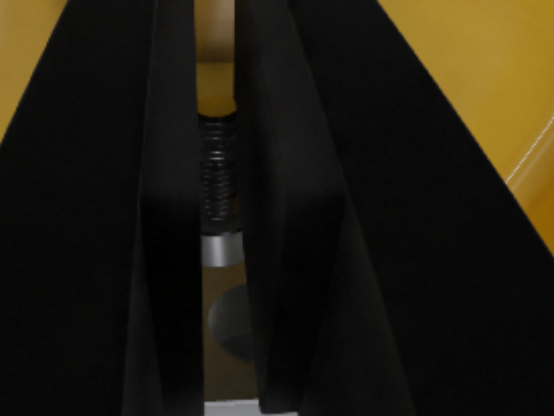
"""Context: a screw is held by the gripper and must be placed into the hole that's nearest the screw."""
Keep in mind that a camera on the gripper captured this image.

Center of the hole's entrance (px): (266, 320)
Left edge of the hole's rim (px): (208, 316)
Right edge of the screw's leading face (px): (255, 245)
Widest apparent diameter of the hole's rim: 116 px
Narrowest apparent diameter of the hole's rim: 83 px
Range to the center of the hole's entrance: 8.8 cm
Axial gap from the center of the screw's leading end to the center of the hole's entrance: 12.7 mm
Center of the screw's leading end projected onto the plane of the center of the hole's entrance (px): (214, 308)
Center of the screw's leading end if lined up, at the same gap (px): (273, 256)
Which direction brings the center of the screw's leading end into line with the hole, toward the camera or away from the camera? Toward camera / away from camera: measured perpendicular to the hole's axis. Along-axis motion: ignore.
Toward
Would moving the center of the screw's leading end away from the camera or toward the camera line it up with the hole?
Toward
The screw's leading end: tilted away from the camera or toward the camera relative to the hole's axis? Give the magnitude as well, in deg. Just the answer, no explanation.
0°
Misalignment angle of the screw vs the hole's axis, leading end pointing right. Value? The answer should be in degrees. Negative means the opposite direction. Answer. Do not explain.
1
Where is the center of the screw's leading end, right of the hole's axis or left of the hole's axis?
Left
